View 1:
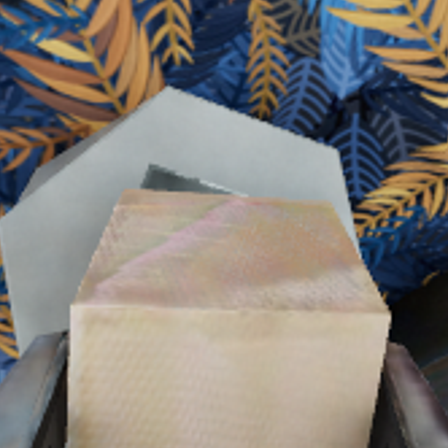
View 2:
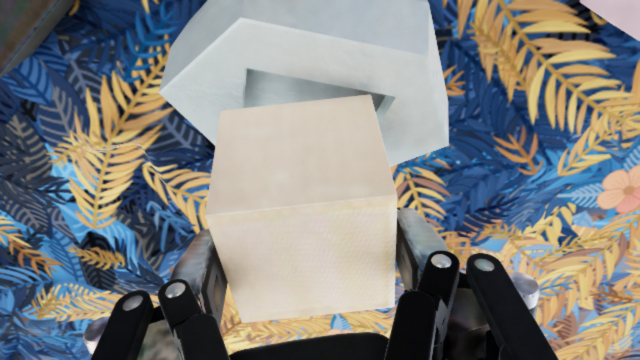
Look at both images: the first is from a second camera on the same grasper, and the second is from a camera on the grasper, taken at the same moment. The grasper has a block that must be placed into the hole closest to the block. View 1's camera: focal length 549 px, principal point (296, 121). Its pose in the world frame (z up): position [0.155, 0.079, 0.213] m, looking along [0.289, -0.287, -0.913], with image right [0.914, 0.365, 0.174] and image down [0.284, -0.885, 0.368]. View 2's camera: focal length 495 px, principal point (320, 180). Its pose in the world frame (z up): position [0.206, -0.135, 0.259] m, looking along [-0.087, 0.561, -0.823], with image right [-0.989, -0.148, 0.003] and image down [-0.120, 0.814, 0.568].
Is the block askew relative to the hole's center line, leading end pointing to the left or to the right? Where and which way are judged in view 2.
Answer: Left
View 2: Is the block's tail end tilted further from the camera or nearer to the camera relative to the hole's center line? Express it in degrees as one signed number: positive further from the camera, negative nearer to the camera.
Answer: -24.9
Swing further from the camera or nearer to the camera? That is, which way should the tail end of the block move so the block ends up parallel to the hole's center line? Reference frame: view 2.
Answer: Further
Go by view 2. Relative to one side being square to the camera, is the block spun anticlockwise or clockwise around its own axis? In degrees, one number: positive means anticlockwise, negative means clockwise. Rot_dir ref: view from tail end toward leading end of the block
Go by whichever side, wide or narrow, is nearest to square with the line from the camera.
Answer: 3.4
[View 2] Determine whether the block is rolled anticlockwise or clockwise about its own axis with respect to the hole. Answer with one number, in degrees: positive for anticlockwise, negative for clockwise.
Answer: 16.1
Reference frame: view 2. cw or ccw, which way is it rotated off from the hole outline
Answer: ccw
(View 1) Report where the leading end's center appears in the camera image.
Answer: (221, 288)
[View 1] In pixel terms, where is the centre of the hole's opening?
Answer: (207, 279)
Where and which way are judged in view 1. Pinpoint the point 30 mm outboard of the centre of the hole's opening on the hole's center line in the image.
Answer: (229, 292)
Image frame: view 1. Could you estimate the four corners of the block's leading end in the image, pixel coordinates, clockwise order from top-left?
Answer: (123, 187), (331, 200), (306, 375), (113, 374)
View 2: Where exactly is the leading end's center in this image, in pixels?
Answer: (303, 160)
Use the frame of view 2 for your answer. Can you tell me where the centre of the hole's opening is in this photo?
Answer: (309, 121)
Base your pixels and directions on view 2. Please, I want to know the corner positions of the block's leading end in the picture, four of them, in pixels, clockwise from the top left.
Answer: (220, 109), (370, 93), (373, 202), (248, 215)
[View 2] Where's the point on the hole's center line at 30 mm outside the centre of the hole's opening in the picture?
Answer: (301, 182)
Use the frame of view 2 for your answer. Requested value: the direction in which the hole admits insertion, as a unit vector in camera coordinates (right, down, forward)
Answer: [0.10, -0.91, 0.41]
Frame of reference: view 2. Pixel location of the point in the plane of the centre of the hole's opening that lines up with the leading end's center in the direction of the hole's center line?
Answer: (308, 121)
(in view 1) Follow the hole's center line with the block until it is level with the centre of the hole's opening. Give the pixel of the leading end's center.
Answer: (207, 280)
